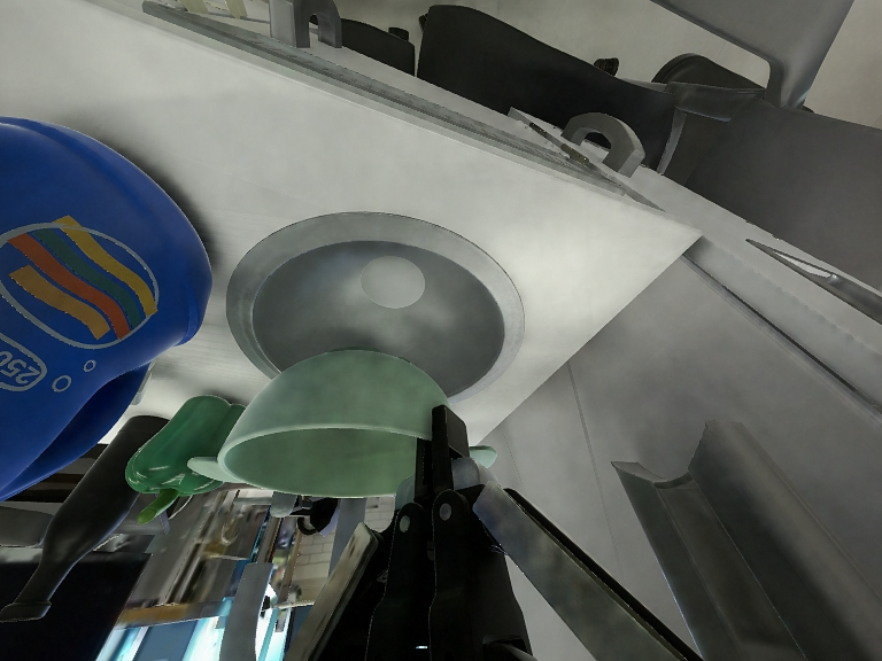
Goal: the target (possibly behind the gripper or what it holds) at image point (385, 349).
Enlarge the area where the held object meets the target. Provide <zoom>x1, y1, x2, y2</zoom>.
<zoom>100, 90, 570, 560</zoom>
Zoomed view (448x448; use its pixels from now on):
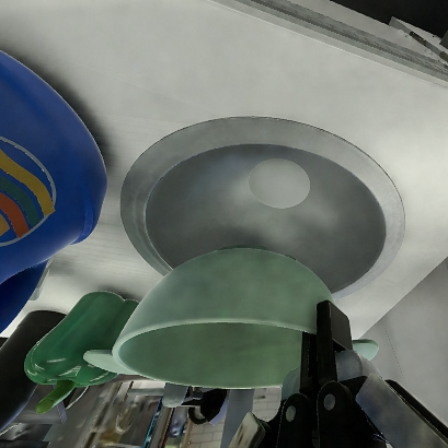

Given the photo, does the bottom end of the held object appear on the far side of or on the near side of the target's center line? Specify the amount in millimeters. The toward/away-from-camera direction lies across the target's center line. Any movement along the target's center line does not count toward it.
Far side, 30.5 mm

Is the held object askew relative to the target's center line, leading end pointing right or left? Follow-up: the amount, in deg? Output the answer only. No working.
0°

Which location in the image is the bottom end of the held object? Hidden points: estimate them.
(254, 276)

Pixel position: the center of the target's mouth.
(272, 248)

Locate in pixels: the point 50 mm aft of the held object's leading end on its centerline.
(242, 351)

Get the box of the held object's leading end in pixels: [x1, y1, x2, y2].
[199, 243, 306, 300]

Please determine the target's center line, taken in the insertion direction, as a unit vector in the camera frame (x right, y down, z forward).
[-0.06, -0.73, 0.68]

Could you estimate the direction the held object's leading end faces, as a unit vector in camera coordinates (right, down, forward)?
[-0.05, -0.74, 0.67]

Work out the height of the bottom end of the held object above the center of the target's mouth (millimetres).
2.6 mm

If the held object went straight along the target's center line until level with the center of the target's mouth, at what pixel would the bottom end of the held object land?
(255, 273)

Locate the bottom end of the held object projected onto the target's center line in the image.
(272, 251)
